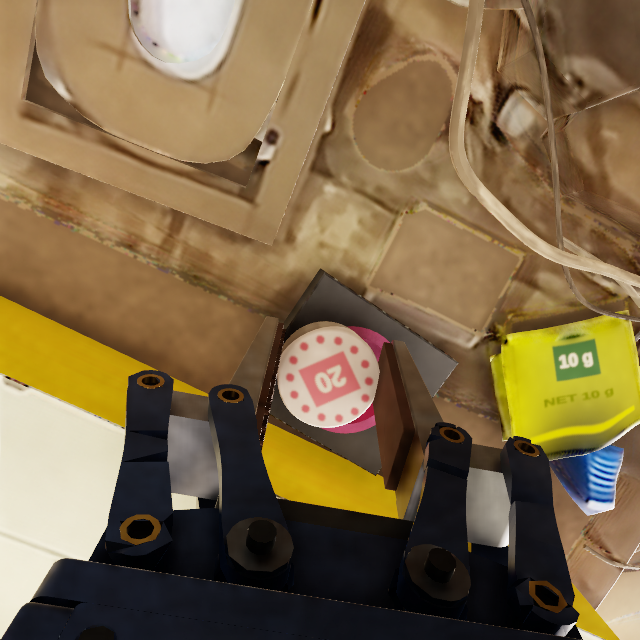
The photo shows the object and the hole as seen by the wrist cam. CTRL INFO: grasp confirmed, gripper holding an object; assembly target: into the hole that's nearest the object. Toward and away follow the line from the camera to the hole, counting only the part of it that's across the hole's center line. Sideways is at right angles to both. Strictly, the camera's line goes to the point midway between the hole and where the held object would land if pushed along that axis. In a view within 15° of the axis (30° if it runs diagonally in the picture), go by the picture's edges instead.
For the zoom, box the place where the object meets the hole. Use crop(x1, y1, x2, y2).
crop(160, 220, 410, 470)
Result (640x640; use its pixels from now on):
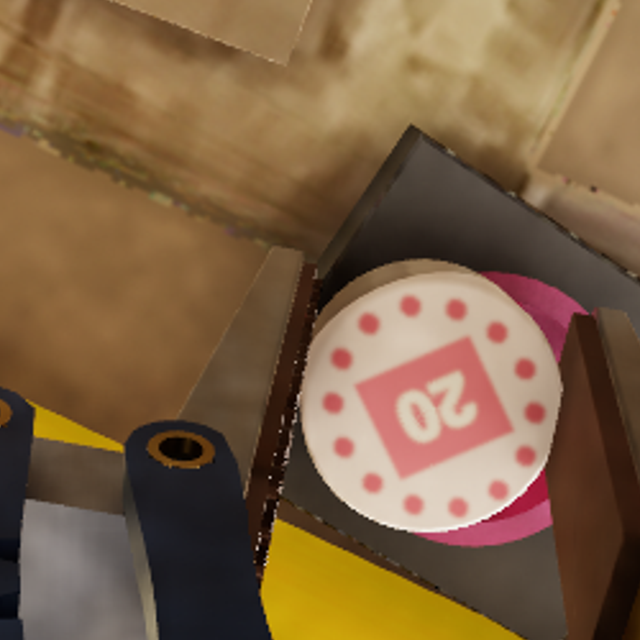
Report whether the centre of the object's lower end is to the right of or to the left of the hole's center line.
Left
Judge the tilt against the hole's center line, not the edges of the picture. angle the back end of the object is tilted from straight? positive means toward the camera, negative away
+3°
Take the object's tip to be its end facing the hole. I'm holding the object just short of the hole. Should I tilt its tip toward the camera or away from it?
Toward the camera.
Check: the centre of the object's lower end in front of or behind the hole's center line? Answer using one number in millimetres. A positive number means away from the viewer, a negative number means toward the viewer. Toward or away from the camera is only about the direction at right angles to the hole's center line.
-13
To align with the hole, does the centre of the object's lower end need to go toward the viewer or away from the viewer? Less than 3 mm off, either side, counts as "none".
Away
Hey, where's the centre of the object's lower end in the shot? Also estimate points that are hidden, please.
x=420, y=378
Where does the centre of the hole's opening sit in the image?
x=482, y=412
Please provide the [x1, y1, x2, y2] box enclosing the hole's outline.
[365, 298, 598, 521]
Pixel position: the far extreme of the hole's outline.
x=528, y=510
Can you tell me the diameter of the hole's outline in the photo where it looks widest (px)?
236
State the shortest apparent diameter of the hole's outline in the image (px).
219
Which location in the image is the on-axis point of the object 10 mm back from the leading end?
x=428, y=396
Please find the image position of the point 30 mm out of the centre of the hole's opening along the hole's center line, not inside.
x=522, y=489
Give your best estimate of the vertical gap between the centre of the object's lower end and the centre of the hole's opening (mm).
9
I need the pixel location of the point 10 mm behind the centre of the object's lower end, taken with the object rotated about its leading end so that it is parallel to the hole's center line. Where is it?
x=429, y=400
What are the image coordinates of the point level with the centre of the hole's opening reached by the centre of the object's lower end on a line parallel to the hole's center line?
x=412, y=359
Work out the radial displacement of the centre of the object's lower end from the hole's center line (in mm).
14
